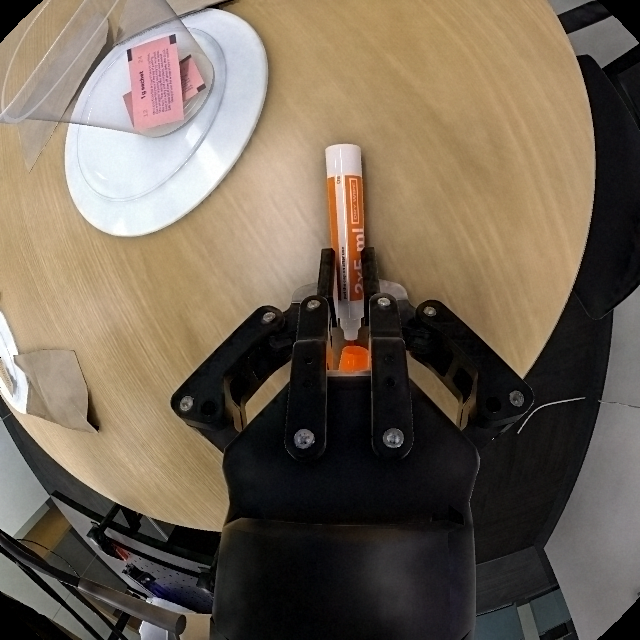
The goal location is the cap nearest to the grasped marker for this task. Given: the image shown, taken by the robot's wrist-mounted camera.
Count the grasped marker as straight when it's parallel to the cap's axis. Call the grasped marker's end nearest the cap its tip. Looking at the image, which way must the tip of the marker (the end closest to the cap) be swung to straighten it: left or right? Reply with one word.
left

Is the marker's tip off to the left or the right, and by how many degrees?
The right, 6°

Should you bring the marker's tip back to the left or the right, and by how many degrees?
The left, 6°

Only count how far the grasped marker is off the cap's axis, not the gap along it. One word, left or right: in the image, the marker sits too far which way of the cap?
left
